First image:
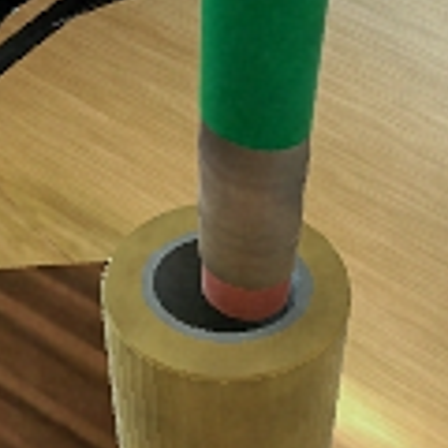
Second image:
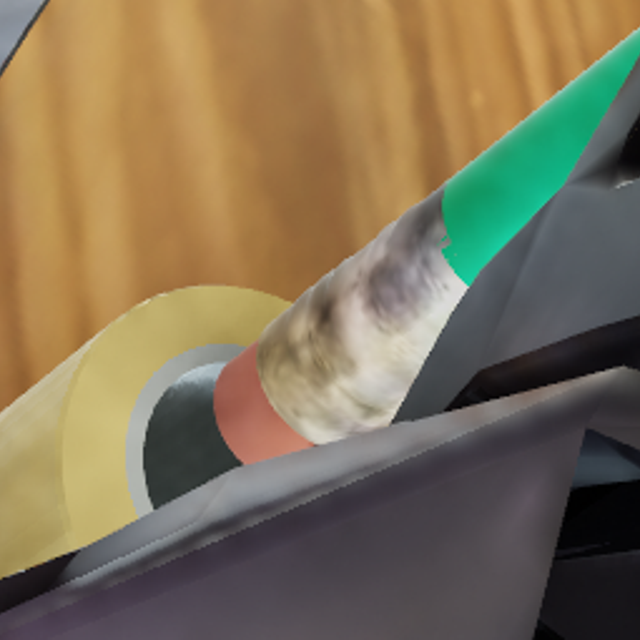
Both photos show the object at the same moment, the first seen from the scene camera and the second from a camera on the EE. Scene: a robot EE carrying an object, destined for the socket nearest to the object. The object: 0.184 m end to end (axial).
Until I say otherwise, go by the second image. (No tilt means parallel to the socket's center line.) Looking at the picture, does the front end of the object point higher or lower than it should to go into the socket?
lower

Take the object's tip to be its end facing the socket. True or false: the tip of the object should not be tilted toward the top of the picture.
False

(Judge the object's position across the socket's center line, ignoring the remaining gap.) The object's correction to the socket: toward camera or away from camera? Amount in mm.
Toward camera, 2.4 mm.

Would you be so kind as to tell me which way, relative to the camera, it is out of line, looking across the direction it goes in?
Away from the camera

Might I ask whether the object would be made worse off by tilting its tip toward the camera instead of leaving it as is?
Yes

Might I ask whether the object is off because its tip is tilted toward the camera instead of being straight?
Yes

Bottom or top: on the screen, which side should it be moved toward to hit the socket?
bottom

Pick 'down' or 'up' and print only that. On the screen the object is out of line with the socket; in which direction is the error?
up
